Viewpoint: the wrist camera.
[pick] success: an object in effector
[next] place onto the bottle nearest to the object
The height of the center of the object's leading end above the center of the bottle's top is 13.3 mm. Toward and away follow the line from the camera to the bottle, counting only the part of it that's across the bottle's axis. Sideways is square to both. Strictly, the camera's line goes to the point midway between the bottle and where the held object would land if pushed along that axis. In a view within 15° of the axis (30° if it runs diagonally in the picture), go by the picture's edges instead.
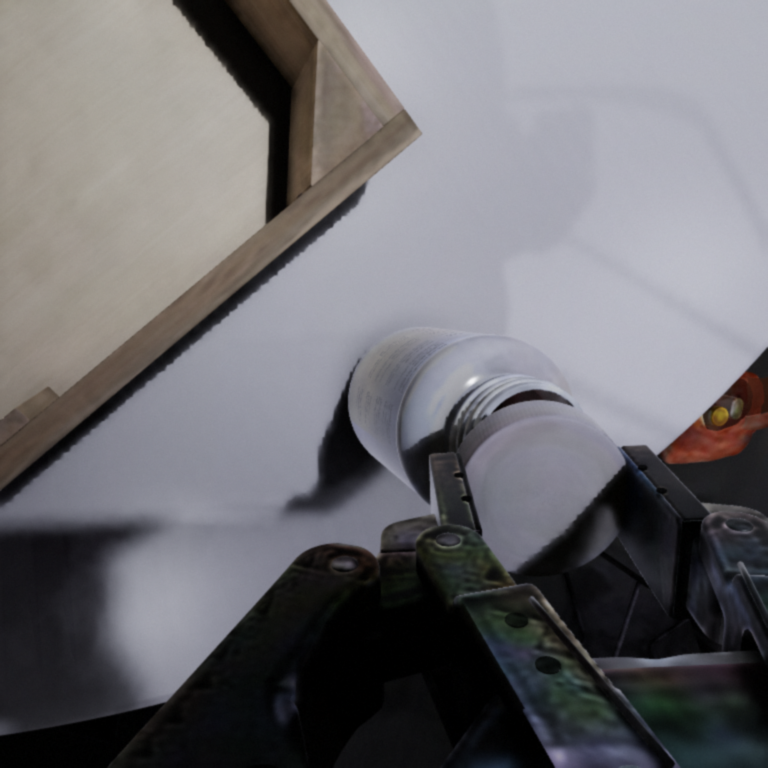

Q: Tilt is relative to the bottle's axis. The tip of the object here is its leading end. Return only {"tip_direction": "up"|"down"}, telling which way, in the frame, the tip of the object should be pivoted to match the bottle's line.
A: {"tip_direction": "down"}

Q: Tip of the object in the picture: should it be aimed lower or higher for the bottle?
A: lower

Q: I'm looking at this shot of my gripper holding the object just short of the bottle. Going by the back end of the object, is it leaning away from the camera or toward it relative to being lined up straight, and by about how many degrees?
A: Toward the camera, 9°

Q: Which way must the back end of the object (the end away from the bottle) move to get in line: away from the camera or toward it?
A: Away from the camera

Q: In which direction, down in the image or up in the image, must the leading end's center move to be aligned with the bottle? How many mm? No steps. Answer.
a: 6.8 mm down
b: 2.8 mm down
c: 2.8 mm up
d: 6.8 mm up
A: d

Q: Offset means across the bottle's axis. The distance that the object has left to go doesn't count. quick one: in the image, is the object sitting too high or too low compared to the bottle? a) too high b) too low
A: b

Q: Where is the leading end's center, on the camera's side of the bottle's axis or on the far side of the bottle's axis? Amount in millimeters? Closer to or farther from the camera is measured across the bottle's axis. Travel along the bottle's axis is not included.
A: camera's side, 4.2 mm

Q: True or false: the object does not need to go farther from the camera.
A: False
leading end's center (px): (533, 479)
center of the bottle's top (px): (533, 449)
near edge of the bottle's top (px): (478, 422)
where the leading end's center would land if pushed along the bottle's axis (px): (508, 466)
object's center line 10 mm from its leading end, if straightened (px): (554, 490)
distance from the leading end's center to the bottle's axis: 8.0 mm
